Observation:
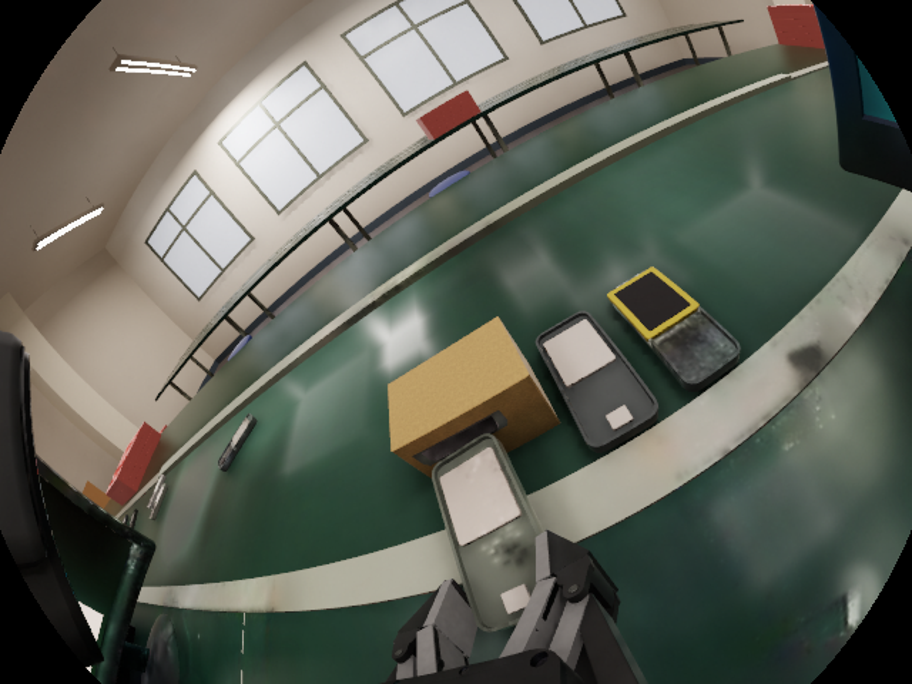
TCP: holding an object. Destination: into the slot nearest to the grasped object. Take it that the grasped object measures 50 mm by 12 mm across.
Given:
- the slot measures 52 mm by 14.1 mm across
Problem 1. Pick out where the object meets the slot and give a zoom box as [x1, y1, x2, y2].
[310, 360, 610, 660]
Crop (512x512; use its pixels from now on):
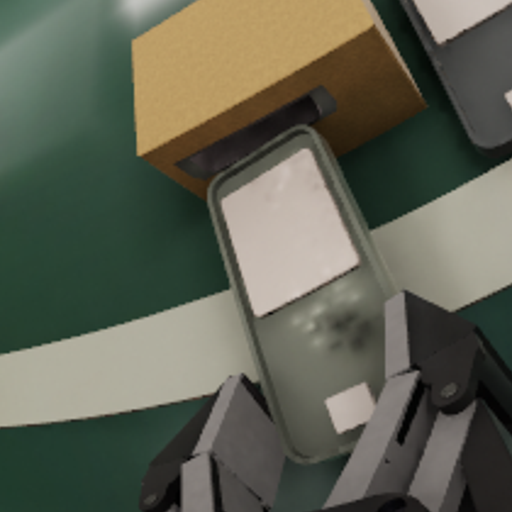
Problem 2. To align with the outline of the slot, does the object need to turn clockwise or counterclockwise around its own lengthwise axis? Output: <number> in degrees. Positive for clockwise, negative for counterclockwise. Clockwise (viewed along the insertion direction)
2
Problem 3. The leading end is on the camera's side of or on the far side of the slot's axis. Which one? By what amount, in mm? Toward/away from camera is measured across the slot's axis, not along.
far side, 11.0 mm
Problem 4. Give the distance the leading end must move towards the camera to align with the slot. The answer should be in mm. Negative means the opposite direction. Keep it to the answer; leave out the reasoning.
11.0
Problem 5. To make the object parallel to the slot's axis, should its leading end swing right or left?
right
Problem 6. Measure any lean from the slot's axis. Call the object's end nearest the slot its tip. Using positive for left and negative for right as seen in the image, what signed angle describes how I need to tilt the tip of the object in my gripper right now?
-5°
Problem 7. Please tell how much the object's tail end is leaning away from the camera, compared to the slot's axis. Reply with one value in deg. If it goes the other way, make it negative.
-1
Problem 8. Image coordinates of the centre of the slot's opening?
(256, 137)
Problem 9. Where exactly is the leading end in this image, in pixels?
(262, 157)
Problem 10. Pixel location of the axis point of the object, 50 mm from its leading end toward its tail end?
(303, 268)
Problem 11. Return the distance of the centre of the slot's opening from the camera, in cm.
21.8 cm
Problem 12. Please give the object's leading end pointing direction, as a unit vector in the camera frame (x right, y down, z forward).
[-0.26, -0.53, 0.81]
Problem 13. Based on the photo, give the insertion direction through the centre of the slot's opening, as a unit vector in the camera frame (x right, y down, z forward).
[-0.18, -0.56, 0.81]
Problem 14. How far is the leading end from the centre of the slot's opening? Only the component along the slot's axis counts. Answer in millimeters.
1.5 mm
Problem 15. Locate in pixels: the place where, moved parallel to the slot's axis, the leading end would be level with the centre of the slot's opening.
(261, 154)
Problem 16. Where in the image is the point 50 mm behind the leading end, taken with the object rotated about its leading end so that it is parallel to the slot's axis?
(291, 272)
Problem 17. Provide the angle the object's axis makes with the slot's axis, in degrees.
5°
